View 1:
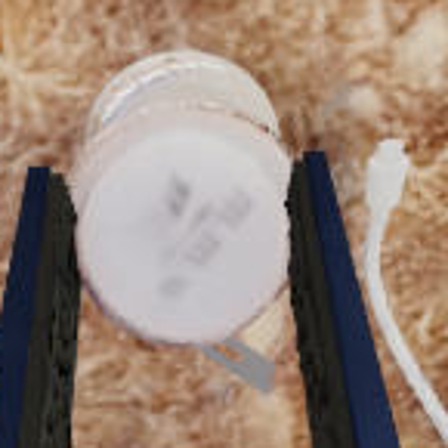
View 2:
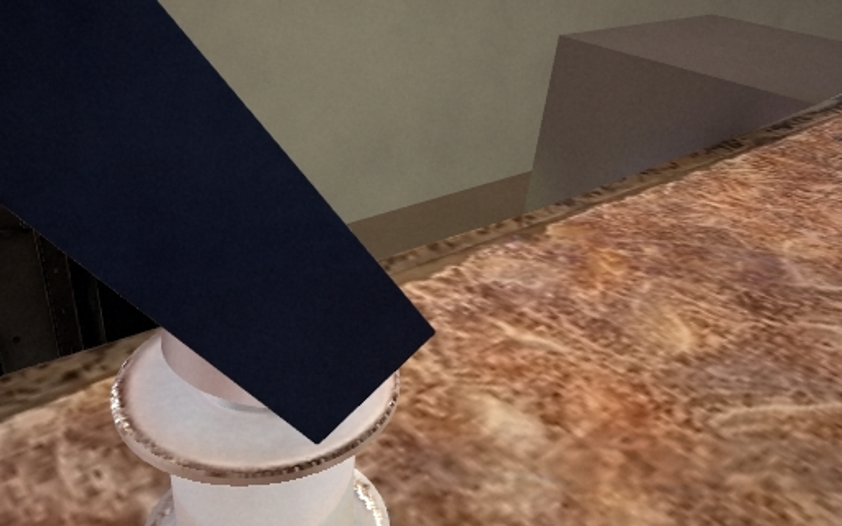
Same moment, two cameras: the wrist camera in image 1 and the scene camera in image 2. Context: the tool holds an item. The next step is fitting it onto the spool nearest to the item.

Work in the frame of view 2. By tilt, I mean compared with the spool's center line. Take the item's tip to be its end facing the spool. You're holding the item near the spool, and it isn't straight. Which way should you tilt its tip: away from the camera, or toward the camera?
away
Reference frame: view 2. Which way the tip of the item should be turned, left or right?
It should be turned to the right.
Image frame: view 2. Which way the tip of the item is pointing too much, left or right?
It points too much to the left.
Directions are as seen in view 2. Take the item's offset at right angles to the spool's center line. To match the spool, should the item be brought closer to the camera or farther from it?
Closer
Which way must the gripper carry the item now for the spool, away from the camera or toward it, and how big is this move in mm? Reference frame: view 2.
Toward the camera, 1.4 mm.
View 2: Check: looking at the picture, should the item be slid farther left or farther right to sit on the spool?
Farther left
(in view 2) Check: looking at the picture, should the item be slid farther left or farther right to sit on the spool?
Farther left
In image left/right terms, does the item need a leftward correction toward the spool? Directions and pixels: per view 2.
Yes
